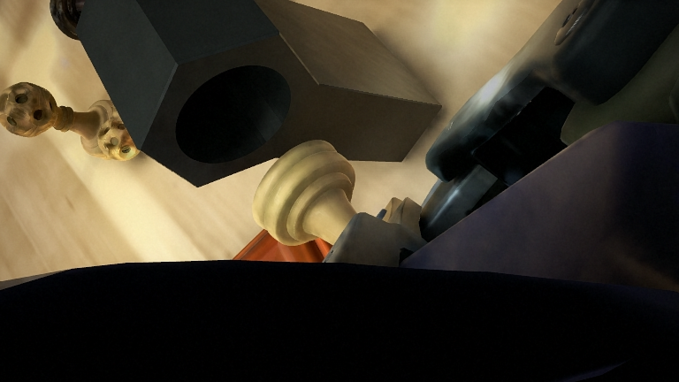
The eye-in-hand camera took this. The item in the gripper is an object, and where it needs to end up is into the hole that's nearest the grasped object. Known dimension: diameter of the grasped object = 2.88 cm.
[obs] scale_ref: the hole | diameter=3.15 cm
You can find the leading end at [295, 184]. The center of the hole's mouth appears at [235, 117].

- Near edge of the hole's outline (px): [209, 79]
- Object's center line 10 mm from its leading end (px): [319, 206]
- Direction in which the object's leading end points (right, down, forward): [-0.66, -0.57, 0.49]
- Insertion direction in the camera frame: [-0.51, -0.70, 0.50]
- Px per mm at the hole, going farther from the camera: 2.7
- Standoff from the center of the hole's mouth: 14.7 mm
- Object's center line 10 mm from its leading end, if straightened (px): [313, 211]
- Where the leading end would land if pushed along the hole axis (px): [269, 148]

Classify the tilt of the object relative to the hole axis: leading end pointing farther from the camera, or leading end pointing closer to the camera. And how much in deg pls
1° farther

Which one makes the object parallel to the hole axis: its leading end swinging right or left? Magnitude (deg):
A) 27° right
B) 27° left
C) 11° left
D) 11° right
D

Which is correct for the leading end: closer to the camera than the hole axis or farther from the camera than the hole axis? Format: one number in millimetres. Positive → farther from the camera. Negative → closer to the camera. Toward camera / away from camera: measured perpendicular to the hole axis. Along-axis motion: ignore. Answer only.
+18.8

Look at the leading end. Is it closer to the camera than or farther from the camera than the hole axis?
Farther

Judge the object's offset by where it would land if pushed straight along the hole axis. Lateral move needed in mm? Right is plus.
-2.8 mm
